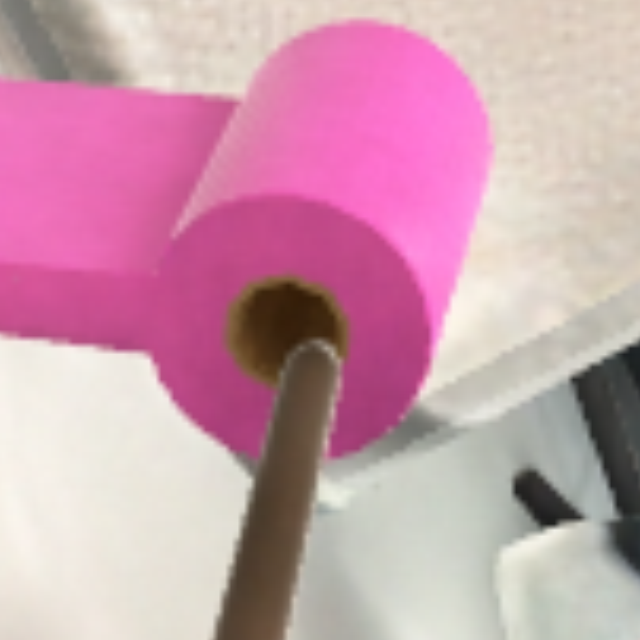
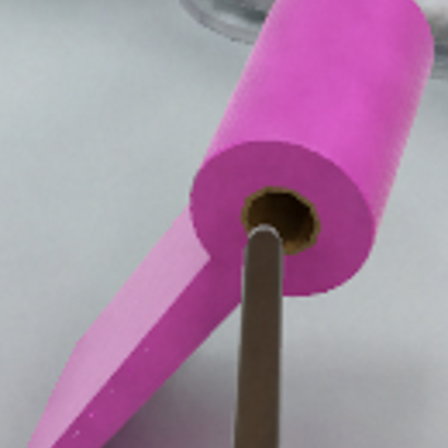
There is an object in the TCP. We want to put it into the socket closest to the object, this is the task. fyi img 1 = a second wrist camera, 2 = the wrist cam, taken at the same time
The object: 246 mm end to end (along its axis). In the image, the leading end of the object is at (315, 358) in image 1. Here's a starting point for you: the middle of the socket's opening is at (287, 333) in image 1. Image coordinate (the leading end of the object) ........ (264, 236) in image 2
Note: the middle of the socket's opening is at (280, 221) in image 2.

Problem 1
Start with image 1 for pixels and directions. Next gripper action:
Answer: Tilt the object's rear end 5.1° to the left and 12.4° toward the viewer, pivoting on its leading end. Shift the object 3 mm to the left and 3 mm away from the viewer. Then guide it straight in.
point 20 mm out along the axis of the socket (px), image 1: (239, 451)
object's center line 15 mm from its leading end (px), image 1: (283, 493)
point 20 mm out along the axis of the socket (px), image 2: (237, 332)
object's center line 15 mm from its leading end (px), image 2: (260, 337)
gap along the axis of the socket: 8 mm
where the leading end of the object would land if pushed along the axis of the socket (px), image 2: (281, 192)
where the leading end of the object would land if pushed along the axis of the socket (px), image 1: (332, 312)
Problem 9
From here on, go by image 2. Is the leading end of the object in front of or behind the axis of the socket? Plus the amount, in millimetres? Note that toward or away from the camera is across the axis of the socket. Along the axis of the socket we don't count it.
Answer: 4 mm in front
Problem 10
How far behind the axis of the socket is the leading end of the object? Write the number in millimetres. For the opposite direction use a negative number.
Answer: -4
